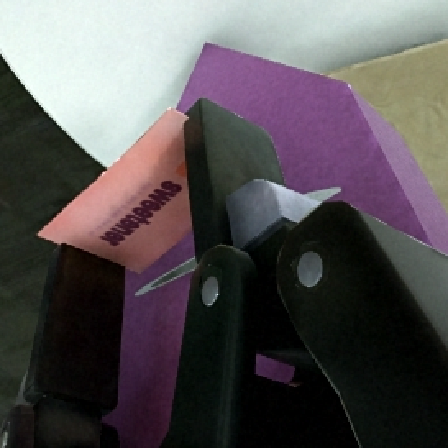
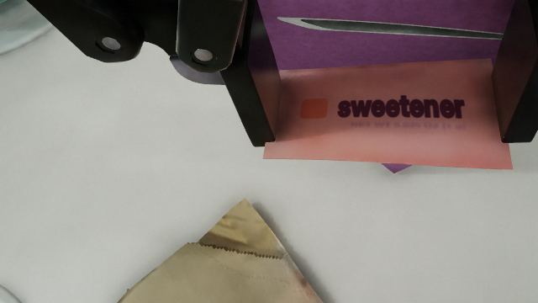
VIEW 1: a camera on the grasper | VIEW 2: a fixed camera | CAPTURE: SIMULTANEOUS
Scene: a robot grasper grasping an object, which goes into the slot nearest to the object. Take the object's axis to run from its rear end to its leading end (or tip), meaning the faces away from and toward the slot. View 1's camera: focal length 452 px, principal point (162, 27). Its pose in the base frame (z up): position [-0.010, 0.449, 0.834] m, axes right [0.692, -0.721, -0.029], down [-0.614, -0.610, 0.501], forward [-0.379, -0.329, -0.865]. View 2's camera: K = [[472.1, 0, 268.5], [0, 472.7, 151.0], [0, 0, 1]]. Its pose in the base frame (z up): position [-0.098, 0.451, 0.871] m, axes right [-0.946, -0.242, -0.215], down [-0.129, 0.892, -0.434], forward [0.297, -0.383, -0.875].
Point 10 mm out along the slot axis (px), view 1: (201, 232)
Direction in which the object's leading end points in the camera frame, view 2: [0.10, -0.88, 0.47]
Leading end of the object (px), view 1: (199, 224)
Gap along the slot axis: 15.0 mm
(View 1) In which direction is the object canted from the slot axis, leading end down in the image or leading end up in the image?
Up
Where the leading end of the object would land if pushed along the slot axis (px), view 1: (236, 249)
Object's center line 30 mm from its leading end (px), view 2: (382, 152)
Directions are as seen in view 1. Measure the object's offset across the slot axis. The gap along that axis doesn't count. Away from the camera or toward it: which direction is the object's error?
Toward the camera.
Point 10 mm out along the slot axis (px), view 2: (397, 54)
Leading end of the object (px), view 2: (380, 62)
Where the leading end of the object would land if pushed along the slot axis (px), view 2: (388, 22)
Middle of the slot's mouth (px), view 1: (224, 247)
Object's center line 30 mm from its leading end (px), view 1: (106, 184)
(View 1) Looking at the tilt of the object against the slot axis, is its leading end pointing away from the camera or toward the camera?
Toward
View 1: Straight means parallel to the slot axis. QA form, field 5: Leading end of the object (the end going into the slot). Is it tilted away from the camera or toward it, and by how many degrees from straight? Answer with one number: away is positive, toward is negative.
-4°
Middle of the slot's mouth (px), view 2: (401, 28)
